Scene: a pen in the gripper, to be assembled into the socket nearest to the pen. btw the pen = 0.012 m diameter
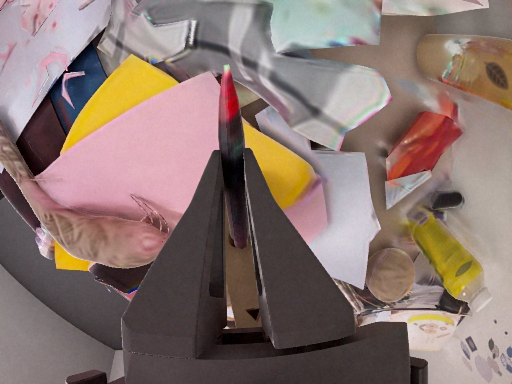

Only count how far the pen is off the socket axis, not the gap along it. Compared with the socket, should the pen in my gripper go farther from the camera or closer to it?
It should go farther from the camera.

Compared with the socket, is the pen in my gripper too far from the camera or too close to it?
It's too close to the camera.

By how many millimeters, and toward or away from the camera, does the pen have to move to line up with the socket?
8 mm away from the camera.

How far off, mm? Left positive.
-3 mm

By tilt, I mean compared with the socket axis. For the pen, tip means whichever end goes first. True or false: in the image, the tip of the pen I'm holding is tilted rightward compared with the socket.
True

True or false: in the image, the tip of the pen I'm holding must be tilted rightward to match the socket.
False

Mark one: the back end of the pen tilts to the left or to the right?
left

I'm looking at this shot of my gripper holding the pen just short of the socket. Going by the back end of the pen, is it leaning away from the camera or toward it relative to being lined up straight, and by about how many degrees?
Away from the camera, 13°

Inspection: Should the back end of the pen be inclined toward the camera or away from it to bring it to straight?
The back end should be inclined 13° toward the camera.

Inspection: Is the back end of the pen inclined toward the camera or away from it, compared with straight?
The back end is inclined 13° away from the camera.
